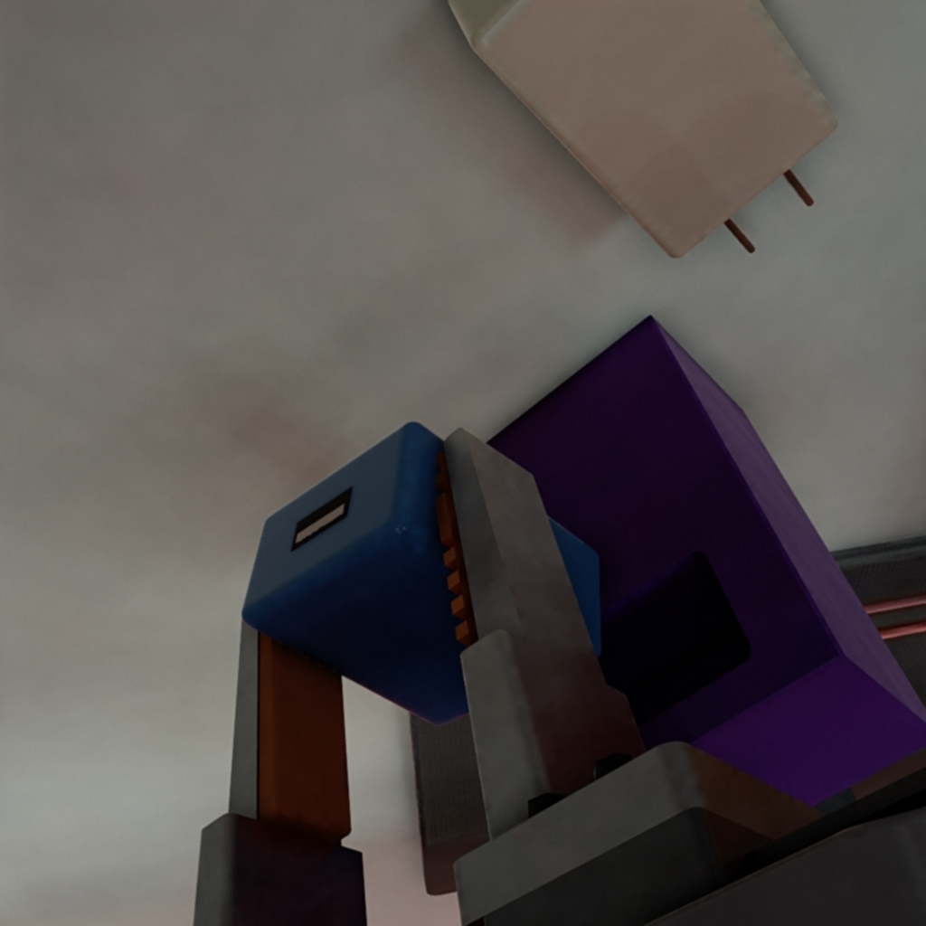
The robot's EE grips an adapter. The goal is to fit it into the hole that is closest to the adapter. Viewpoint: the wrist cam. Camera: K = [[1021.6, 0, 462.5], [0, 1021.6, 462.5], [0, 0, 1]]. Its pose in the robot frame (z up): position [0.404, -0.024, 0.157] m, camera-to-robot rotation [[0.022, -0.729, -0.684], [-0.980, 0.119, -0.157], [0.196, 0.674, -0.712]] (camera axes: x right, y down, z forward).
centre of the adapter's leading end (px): [523, 645]
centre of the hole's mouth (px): [631, 659]
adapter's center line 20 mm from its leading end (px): [438, 592]
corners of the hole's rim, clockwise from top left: [526, 663], [701, 546], [755, 655], [559, 775]
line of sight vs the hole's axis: 39°
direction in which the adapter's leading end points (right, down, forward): [0.71, 0.51, 0.49]
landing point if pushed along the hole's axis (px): [566, 670]
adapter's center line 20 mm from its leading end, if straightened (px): [445, 601]
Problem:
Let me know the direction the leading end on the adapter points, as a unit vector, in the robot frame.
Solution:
[-0.69, -0.71, 0.13]
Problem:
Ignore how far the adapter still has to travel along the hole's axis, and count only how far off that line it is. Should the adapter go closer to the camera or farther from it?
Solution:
Closer
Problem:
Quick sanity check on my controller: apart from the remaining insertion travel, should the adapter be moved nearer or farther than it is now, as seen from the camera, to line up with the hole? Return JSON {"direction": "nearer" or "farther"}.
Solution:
{"direction": "nearer"}
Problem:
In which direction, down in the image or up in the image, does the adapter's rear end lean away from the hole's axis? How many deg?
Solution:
1° up
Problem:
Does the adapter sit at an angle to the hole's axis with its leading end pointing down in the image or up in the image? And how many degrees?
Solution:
1° down
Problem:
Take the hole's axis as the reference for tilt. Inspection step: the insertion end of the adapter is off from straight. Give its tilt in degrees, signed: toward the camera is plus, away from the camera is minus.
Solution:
8°
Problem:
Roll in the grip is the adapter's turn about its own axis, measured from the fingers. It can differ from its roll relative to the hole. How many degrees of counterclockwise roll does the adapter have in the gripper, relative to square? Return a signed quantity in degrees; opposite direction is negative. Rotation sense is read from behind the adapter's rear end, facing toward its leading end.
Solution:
-11
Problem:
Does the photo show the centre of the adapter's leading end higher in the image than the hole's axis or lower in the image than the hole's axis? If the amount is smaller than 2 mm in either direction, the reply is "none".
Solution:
lower
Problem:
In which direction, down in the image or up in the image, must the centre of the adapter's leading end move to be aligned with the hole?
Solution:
up
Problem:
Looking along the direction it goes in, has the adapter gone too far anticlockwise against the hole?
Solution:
No
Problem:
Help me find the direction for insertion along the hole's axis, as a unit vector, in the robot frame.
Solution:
[-0.74, -0.67, 0.00]
